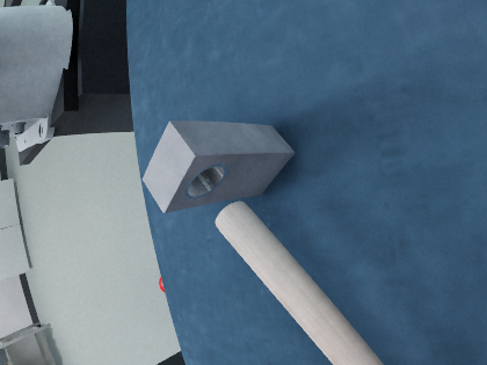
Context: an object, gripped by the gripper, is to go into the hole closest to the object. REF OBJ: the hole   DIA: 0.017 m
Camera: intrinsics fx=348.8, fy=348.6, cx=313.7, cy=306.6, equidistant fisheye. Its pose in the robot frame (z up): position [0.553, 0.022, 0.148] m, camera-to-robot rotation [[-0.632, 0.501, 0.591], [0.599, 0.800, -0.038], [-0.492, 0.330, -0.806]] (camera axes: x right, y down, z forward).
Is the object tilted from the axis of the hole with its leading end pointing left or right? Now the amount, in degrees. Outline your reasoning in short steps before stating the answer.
Leading end at (227, 211)
50 mm back along its center line: (308, 309)
If it were straight, that would be at (303, 313)
The difference has a component of 6.4 px right
At about 2.68 px/mm, that's 6.4 / 2.68 = 2.4 mm
Its back end leans asin(2.4 / 50) = 3° that way, so its leading end points left
Answer: left, 3 degrees
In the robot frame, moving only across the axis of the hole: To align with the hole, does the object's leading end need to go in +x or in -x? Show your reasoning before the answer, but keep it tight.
Move right ≈ 0.1 mm, along [-0.78, 0.00, -0.62]
Move away from the camera ≈ -2.1 mm, along [0.62, 0.00, -0.78]
x: 0.1 × -0.78 + -2.1 × 0.62 = -1.4 mm
Answer: -x
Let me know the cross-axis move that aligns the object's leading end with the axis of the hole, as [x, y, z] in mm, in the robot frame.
[-1.3, 0.0, 1.6]
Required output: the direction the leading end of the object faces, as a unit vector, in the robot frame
[0.00, -1.00, 0.07]
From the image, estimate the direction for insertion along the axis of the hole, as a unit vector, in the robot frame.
[0.00, -1.00, 0.00]
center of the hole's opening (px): (206, 181)
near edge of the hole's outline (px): (200, 173)
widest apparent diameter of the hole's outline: 42 px
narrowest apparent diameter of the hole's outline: 20 px
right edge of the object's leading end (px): (241, 200)
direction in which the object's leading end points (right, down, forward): [-0.64, -0.77, -0.02]
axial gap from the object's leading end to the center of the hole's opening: 15.6 mm
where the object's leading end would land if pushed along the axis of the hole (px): (207, 183)
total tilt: 4 degrees
